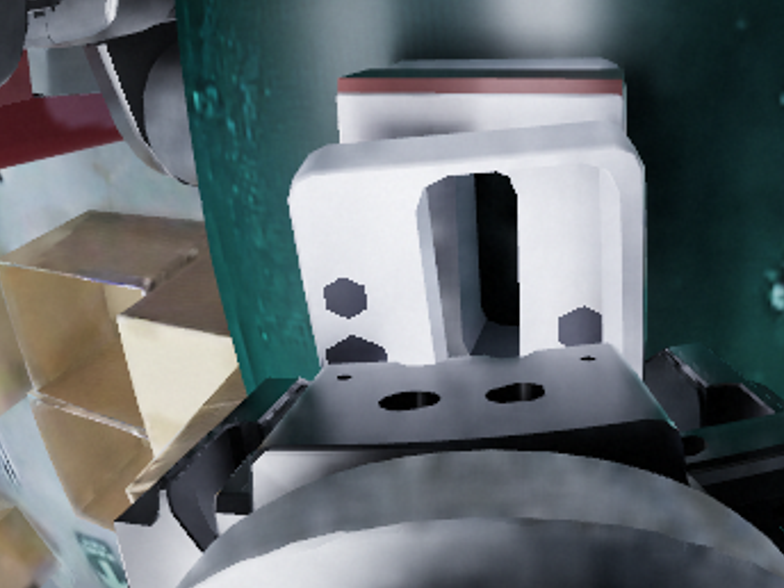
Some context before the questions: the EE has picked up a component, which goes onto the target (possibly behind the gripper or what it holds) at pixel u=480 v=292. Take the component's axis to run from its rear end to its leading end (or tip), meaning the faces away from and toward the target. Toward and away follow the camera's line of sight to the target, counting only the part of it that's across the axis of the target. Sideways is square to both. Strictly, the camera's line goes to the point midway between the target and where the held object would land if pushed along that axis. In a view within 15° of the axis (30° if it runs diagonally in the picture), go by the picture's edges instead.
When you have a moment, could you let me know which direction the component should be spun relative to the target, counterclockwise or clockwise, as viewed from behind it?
Clockwise

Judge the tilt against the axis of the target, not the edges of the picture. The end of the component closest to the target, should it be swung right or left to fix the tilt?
It should be swung right.

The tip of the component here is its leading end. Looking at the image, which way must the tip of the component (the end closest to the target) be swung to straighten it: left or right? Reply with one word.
right

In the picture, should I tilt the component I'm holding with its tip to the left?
No

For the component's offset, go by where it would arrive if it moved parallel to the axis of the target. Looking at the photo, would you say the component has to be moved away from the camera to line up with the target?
No

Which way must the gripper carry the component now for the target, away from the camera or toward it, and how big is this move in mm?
Toward the camera, 5.3 mm.

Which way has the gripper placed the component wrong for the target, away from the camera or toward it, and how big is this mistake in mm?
Away from the camera, 5.3 mm.

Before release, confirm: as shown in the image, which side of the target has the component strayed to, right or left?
Right

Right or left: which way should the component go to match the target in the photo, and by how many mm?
Left, 6.0 mm

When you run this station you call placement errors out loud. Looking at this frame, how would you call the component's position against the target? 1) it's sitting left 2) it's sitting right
2
